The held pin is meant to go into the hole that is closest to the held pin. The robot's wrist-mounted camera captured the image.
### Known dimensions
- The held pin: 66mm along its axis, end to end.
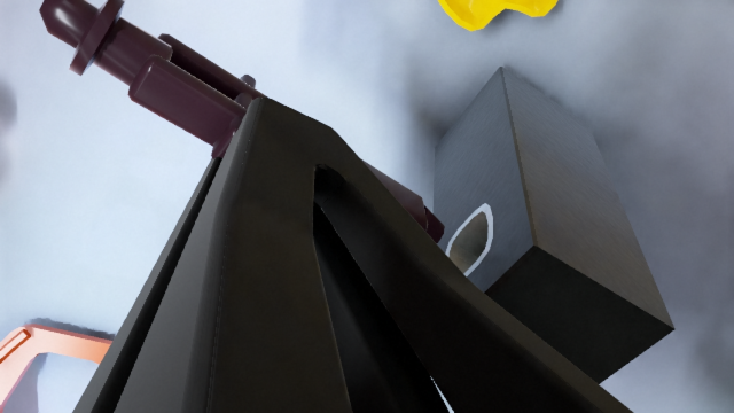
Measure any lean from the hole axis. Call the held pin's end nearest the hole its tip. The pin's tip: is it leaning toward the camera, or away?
away
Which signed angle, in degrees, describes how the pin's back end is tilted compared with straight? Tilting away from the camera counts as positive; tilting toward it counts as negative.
-13.5°
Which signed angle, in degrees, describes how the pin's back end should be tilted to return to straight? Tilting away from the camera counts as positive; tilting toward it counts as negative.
+13.5°
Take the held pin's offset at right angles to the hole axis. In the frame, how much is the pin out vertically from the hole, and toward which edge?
2 mm, toward the bottom edge
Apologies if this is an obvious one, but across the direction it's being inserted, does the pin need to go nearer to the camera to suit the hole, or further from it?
further
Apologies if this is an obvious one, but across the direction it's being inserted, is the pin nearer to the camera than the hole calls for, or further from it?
nearer
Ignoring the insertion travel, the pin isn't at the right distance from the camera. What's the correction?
Move it farther from the camera.
